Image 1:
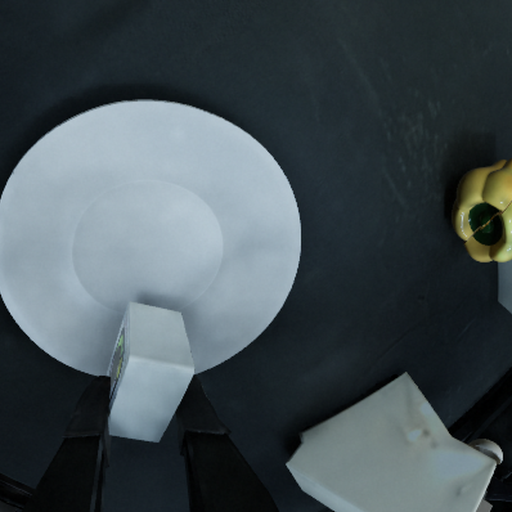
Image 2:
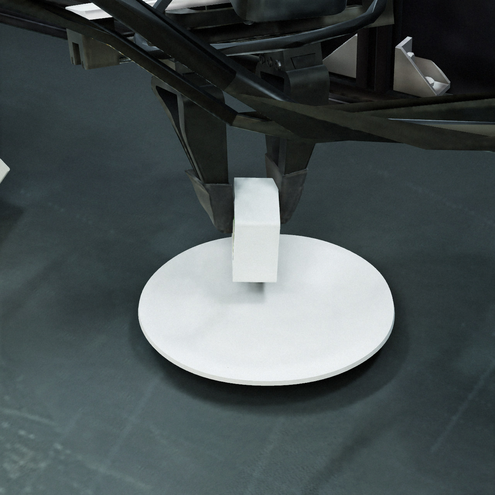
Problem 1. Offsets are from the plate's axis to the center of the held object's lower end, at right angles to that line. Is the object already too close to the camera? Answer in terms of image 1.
No
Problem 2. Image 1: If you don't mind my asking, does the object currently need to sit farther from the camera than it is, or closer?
closer
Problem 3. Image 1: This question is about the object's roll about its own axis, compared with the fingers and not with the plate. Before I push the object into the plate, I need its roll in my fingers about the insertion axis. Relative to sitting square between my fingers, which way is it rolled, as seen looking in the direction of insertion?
Clockwise
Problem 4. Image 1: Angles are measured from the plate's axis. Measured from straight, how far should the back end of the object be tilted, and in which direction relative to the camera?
6°, away from the camera
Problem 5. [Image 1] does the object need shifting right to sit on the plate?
yes
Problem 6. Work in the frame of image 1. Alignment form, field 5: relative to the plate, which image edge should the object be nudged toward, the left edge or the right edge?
Right edge
